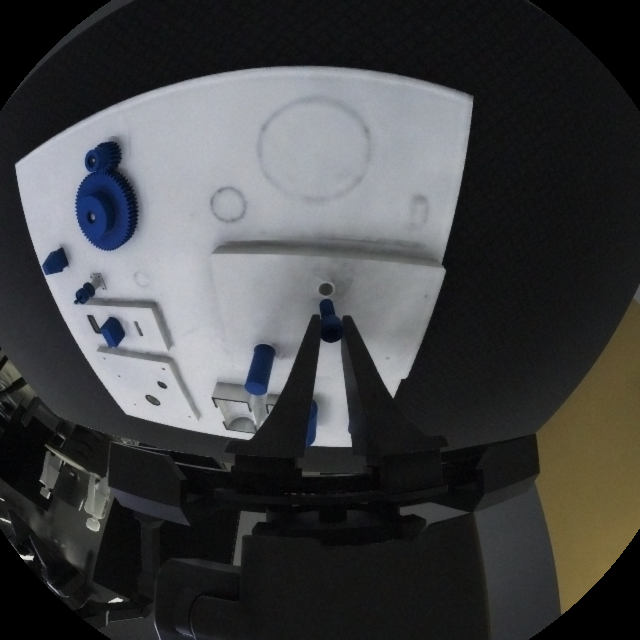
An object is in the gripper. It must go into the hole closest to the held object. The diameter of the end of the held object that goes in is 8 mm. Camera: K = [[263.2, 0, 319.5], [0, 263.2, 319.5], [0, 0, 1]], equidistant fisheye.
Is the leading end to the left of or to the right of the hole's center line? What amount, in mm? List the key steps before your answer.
Leading end at (326, 304), hole at (326, 289)
Gap along the axis ≈ 12.9 mm
Pushed straight in, it lands at (326, 292)
Its miss has a component of 0.3 px to the right
Scale that way ≈ 1.59 px/mm
Offset = 0.3 / 1.59 = 0.2 mm
Answer: right, 0.2 mm
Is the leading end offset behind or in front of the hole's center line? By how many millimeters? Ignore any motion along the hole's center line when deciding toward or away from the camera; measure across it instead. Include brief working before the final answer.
Leading end at (326, 304), hole at (326, 289)
Gap along the axis ≈ 12.9 mm
Pushed straight in, it lands at (326, 292)
Its miss has a component of 3.0 px away from the viewer
Scale that way ≈ 1.35 px/mm
Offset = 3.0 / 1.35 = 2.2 mm
Answer: behind, 2.2 mm
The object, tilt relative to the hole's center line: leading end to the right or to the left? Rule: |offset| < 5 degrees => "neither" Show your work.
Leading end at (326, 304)
20 mm back along its center line: (330, 324)
If it were straight, that would be at (325, 325)
The difference has a component of 4.6 px to the right
At about 1.88 px/mm, that's 4.6 / 1.88 = 2.4 mm
Its back end leans asin(2.4 / 20) = 7° that way, so its leading end points to the left
Answer: left
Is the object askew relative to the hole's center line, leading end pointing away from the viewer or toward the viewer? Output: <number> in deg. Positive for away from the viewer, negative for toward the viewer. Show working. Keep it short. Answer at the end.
If it were straight, the object would be seen about 34° from end-on
It's seen about 33° from end-on
Its back end leans 34 - 33 = 1° toward the viewer, so its leading end points away from the viewer
Answer: +1
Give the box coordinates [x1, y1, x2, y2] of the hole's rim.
[319, 283, 333, 295]
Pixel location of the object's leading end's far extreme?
(325, 309)
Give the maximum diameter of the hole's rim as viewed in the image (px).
14 px
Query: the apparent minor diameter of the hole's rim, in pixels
12 px
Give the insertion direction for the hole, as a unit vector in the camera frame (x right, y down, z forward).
[0.03, -0.61, 0.79]
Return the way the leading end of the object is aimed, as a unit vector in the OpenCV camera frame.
[-0.09, -0.59, 0.80]
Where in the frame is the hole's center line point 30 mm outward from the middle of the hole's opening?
(325, 318)
